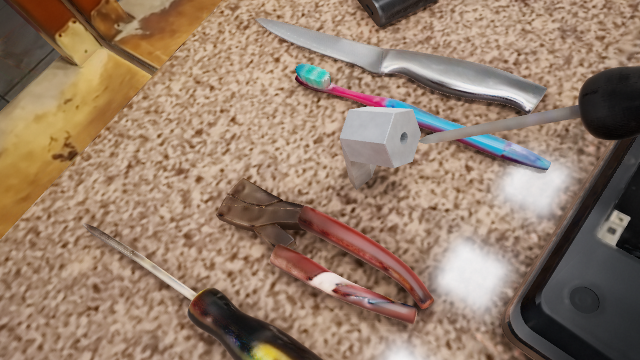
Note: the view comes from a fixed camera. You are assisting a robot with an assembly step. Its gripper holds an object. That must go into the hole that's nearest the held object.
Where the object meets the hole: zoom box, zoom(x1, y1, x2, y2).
zoom(370, 100, 480, 210)
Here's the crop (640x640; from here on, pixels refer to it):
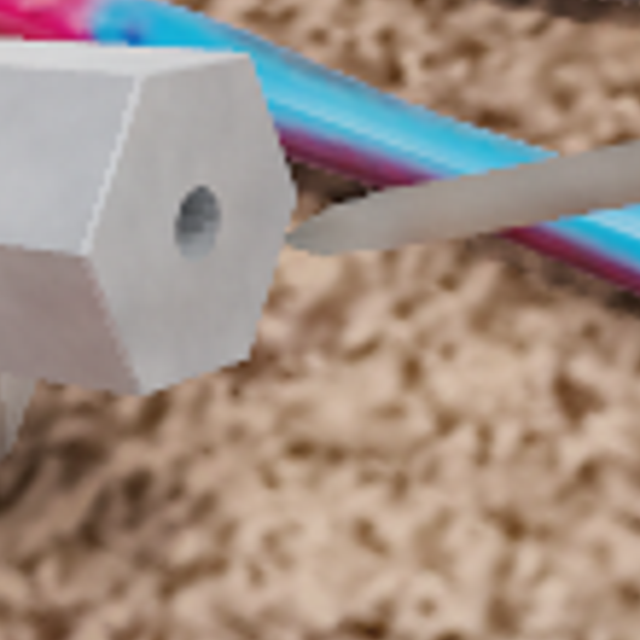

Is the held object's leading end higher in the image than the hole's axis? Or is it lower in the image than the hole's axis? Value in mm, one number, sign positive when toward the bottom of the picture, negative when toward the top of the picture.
0

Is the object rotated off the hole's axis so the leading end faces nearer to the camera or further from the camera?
Further

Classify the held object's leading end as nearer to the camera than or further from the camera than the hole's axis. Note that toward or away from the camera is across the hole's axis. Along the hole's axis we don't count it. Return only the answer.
Further

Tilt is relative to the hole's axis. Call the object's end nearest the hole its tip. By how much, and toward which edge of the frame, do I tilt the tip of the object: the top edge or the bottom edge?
14° toward the top edge

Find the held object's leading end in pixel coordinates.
[287, 238]

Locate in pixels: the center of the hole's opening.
[198, 224]

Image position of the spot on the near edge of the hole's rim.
[176, 221]

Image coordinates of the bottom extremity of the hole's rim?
[192, 262]

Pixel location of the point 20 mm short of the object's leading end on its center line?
[482, 201]

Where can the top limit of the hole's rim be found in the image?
[203, 185]

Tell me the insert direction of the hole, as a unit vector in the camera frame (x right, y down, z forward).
[-0.70, -0.16, 0.69]

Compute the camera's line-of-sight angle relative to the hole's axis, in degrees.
56

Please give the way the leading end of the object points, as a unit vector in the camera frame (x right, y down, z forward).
[-0.62, 0.08, 0.78]

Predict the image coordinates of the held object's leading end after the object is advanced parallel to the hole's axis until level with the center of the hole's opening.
[243, 233]

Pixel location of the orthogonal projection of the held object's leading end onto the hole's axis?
[241, 229]

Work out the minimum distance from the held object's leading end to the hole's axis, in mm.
7
